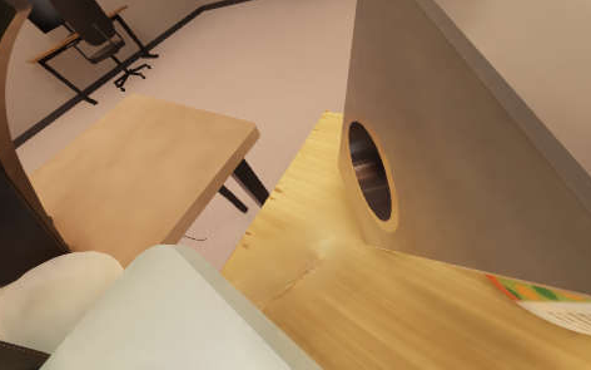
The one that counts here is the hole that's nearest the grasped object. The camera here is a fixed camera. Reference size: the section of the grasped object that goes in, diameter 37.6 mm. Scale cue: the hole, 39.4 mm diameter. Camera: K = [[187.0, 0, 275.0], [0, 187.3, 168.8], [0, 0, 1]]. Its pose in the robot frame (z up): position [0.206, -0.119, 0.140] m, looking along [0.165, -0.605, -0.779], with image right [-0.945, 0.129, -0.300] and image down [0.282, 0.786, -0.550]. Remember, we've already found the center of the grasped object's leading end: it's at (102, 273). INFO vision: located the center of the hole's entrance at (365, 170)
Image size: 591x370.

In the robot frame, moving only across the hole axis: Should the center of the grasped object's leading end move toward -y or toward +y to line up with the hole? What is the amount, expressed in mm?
-y, 19.2 mm

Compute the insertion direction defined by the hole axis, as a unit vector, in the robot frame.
[-1.00, 0.02, 0.00]

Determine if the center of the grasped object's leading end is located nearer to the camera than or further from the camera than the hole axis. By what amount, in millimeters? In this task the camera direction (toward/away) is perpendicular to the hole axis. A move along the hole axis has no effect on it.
Nearer, 11.5 mm

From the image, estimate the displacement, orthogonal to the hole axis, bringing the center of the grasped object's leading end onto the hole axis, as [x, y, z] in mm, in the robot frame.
[-0.4, -19.2, -3.8]

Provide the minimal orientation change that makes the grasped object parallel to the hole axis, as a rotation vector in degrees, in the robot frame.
[0, -6, -23]

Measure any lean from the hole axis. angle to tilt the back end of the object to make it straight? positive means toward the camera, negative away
-4°

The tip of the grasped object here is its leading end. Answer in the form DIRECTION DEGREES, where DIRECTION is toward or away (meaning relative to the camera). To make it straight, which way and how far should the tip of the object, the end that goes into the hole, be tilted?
toward 4

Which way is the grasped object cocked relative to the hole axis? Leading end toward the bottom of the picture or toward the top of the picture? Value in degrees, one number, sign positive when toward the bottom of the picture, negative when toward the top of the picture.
-24

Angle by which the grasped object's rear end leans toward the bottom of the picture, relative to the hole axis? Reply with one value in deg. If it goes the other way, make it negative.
24
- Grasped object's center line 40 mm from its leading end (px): (28, 331)
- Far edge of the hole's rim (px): (356, 177)
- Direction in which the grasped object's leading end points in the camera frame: [0.79, -0.62, -0.01]
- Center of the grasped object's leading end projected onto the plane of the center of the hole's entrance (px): (390, 212)
